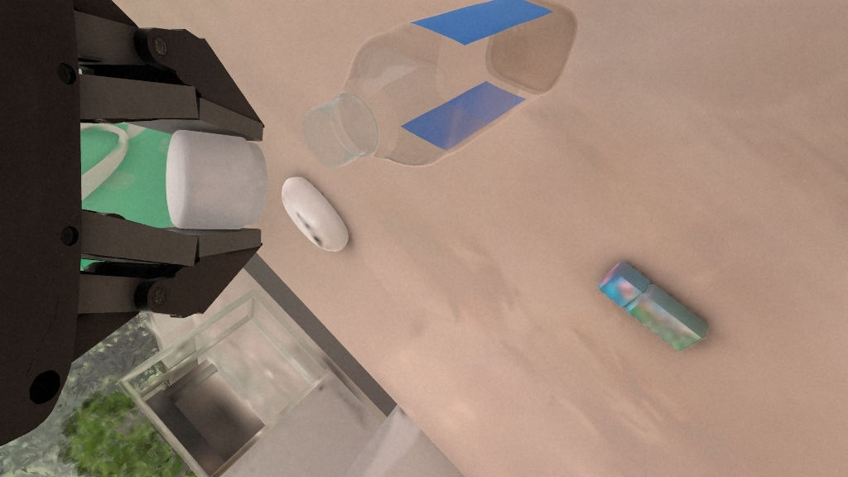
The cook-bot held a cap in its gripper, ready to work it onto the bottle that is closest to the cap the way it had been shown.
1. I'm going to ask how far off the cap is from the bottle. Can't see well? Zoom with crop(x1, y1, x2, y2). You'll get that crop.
crop(100, 0, 410, 310)
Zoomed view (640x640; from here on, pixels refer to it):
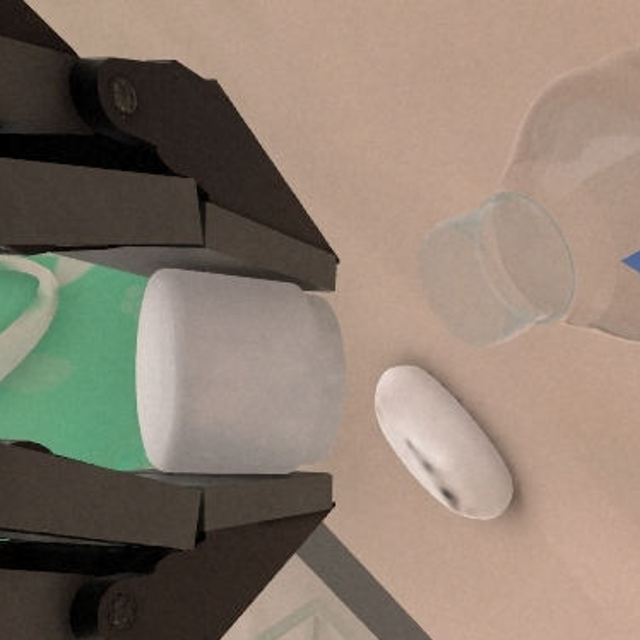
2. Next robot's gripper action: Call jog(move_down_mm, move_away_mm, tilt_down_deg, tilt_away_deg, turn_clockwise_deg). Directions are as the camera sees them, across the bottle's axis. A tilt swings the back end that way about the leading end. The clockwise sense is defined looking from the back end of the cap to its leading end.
jog(-3.7, 4.0, 29, -4, 0)
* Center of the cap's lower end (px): (315, 380)
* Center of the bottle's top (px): (468, 285)
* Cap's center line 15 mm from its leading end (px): (220, 374)
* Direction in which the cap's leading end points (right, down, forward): [0.76, -0.01, 0.65]
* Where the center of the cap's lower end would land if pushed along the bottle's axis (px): (487, 297)
